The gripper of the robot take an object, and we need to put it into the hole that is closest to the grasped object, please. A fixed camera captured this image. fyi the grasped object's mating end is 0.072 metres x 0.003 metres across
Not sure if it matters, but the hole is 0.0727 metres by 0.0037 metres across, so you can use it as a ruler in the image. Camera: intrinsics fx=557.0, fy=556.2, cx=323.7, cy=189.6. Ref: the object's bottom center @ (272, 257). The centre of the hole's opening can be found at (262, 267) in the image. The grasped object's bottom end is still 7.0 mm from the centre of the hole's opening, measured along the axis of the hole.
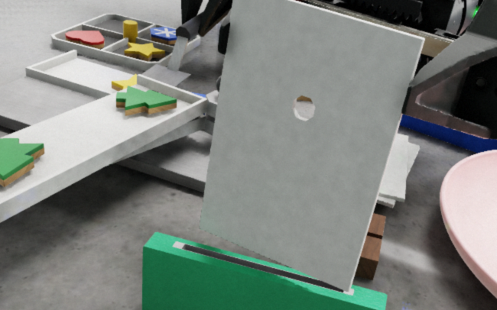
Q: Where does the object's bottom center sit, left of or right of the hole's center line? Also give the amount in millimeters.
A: right, 3.2 mm

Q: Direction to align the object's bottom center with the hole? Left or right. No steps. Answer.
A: left

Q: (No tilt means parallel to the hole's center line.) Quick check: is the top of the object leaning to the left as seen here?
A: No.

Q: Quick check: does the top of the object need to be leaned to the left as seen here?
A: Yes.

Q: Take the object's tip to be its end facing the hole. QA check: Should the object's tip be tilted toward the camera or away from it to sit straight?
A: The tip should be tilted 6° away from the camera.

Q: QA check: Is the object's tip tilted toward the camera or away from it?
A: The tip is tilted 6° toward the camera.

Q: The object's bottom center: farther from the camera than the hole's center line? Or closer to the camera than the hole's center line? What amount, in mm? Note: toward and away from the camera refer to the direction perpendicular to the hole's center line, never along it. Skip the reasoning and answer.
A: closer, 1.0 mm

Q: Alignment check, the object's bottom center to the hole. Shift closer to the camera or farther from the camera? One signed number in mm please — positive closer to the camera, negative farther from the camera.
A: -1.0

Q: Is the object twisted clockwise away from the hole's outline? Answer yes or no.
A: Yes

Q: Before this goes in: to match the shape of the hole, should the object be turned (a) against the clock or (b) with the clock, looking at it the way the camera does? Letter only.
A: a
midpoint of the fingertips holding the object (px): (306, 74)
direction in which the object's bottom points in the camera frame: [-0.22, 0.88, 0.42]
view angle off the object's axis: 57°
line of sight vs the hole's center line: 50°
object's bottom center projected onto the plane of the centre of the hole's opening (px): (269, 270)
